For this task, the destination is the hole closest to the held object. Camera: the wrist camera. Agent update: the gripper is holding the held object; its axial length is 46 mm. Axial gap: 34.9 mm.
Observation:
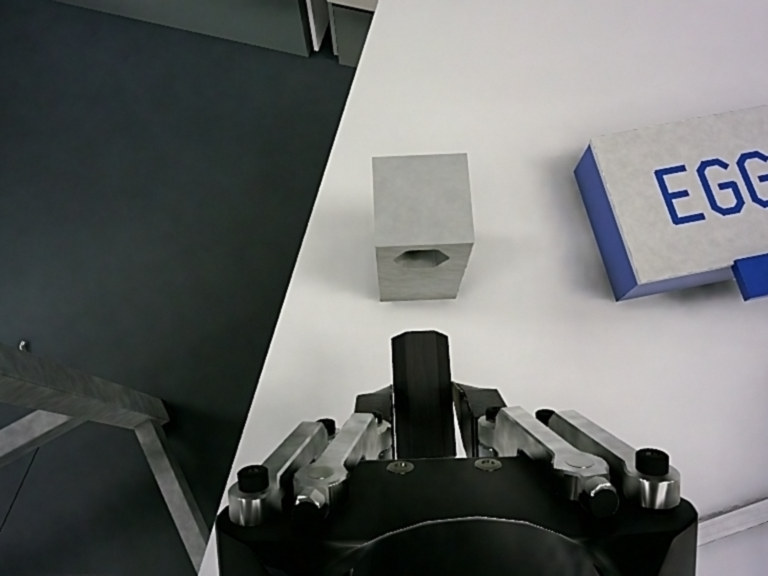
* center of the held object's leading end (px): [419, 335]
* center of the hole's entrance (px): [421, 259]
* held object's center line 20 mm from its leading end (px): [422, 387]
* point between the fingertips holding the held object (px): [422, 389]
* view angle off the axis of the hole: 70°
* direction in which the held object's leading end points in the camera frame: [-0.04, -0.96, 0.29]
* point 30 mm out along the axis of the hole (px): [425, 328]
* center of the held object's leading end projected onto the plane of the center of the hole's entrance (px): [414, 251]

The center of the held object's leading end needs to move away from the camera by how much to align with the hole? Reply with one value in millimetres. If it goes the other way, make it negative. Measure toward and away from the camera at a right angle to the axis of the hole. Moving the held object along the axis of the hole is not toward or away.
9

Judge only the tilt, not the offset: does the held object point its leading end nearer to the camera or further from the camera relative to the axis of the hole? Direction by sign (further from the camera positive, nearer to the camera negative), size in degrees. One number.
-1

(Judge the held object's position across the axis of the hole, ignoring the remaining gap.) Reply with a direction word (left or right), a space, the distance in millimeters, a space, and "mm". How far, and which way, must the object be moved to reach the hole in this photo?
right 3 mm

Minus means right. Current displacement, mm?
3 mm
